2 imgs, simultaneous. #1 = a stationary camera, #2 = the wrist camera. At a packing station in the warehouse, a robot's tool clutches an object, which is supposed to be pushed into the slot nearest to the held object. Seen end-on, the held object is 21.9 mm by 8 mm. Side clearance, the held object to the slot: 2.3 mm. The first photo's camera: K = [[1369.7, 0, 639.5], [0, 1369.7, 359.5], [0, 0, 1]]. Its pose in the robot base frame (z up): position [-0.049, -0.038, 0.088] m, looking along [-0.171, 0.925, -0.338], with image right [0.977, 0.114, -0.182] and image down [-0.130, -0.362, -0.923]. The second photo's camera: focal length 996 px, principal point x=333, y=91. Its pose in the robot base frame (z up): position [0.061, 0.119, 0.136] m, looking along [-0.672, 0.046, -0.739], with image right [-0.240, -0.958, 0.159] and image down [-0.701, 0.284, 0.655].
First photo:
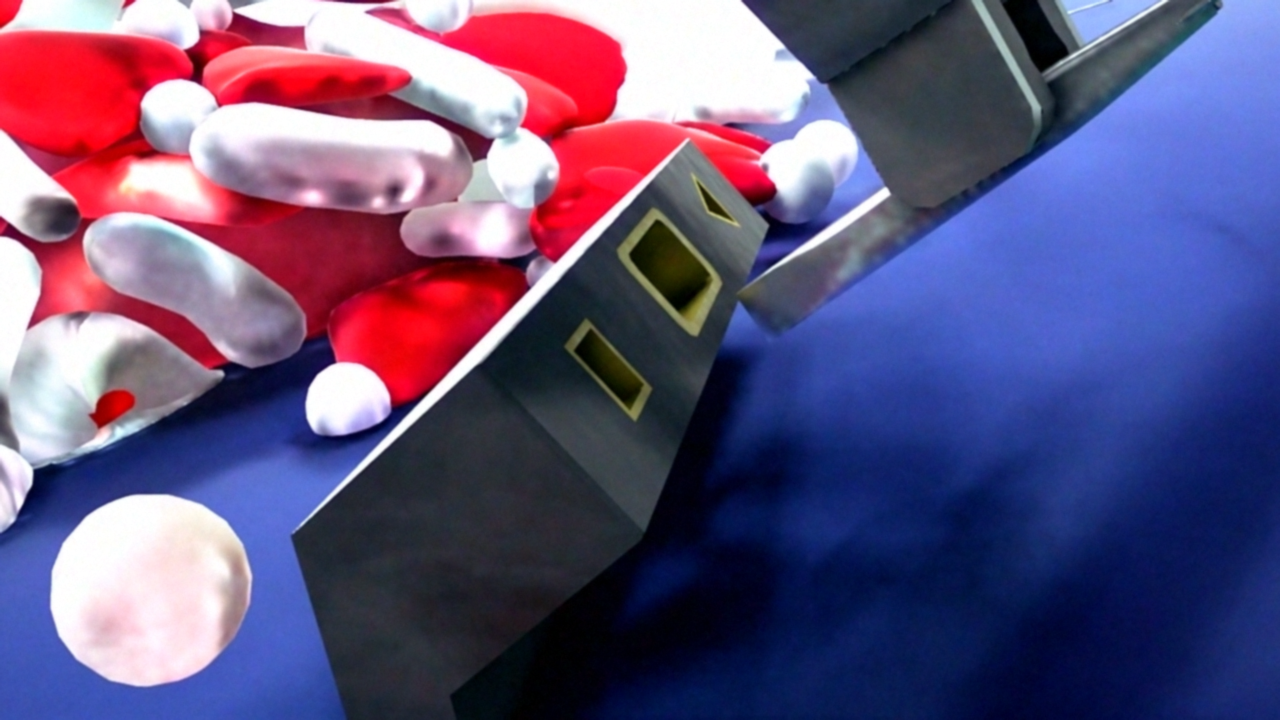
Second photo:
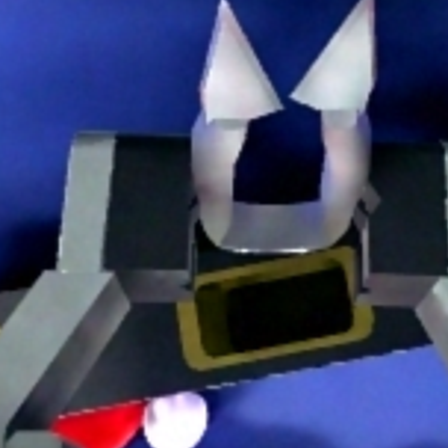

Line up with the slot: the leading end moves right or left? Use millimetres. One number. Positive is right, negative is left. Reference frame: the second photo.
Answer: -0.8

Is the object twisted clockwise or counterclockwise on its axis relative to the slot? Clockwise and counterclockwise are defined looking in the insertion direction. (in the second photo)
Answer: clockwise

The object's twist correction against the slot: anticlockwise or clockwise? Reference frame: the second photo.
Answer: The twist correction is anticlockwise.

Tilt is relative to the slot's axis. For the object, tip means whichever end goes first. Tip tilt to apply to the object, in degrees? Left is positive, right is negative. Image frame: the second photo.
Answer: -11°

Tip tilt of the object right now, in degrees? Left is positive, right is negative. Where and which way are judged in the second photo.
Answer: +11°

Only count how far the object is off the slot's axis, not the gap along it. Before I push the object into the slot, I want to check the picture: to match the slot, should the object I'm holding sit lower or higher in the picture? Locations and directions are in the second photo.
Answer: lower

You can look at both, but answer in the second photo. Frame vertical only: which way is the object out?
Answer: Toward the top

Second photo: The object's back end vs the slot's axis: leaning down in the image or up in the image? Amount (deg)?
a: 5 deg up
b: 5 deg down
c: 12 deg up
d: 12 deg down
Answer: a
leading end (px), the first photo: x=757, y=314
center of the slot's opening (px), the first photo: x=673, y=267
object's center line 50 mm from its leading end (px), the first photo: x=1065, y=95
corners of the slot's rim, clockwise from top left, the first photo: x=658, y=216, x=714, y=277, x=690, y=326, x=626, y=256
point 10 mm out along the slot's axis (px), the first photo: x=725, y=221
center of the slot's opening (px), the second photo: x=273, y=308
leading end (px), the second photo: x=273, y=229
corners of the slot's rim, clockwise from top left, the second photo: x=192, y=285, x=342, y=256, x=356, y=330, x=203, y=360
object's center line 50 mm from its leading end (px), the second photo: x=281, y=155
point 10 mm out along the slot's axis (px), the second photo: x=262, y=307
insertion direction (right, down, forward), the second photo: [0.11, 0.22, 0.97]
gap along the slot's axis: 5.2 mm
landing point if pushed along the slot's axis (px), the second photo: x=278, y=231
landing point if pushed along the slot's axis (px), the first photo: x=729, y=337
